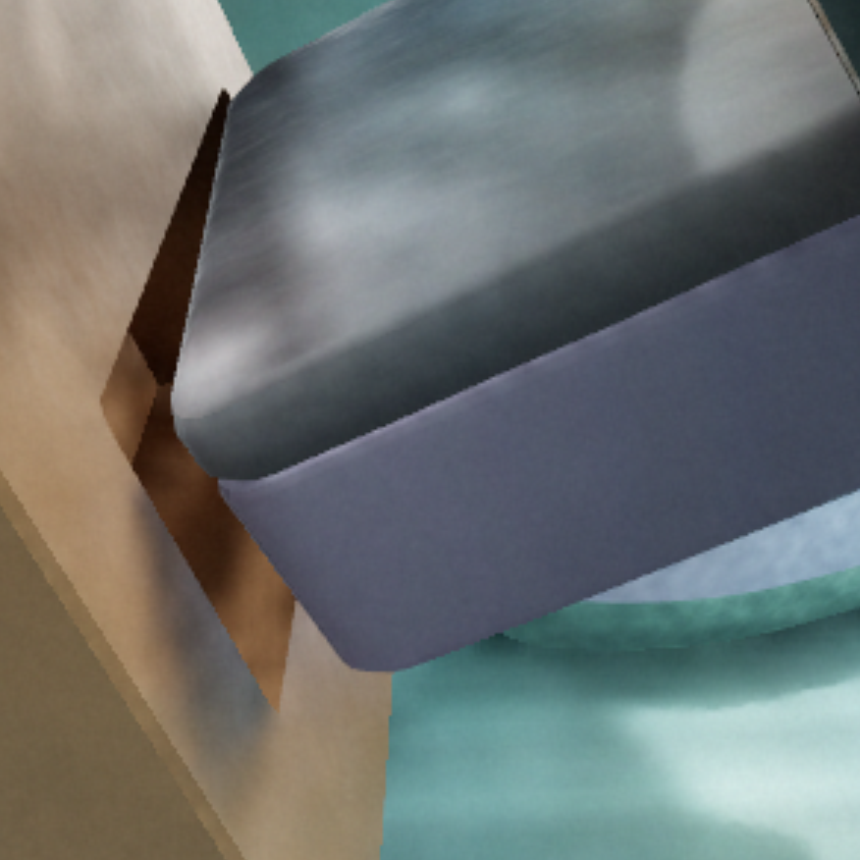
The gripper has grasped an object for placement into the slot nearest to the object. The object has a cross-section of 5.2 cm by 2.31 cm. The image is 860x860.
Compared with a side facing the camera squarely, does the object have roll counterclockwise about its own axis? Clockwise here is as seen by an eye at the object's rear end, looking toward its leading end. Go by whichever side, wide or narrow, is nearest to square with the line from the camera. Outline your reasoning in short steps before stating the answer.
Across its leading end, its midline runs from (194, 228) to (349, 461)
Square to the camera, that would run from (209, 209) to (340, 490)
So it's rolled about 27° counterclockwise
Final answer: yes
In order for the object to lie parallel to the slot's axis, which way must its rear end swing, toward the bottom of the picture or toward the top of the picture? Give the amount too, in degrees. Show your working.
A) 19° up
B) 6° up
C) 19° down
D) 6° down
Leading end at (275, 350)
30 mm back along its center line: (653, 174)
If it were straight, that would be at (668, 213)
The difference has a component of 41.6 px toward the top of the picture
At about 14.56 px/mm, that's 41.6 / 14.56 = 2.9 mm
Its rear end leans asin(2.9 / 30) = 6° that way, so its leading end points toward the bottom of the picture
Final answer: D
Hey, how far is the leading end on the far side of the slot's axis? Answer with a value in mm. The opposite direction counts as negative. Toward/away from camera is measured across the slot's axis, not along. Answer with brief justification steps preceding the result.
Leading end at (275, 350), slot at (246, 354)
Gap along the axis ≈ 2.8 mm
Pushed straight in, it lands at (241, 361)
Its miss has a component of 7.2 px to the near side
Scale that way ≈ 4.14 px/mm
Offset = 7.2 / 4.14 = 1.7 mm
Final answer: -1.7
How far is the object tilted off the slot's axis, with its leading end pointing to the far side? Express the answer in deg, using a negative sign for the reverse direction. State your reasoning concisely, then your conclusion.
If it were straight, the object would be seen about 73° from end-on
It's seen about 72° from end-on
Its rear end leans 73 - 72 = 1° to the near side, so its leading end points to the far side
Final answer: 1
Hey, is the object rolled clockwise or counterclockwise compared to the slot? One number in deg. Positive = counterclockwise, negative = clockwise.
3
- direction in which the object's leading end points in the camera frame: [-0.87, 0.39, 0.29]
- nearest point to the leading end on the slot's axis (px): (280, 342)
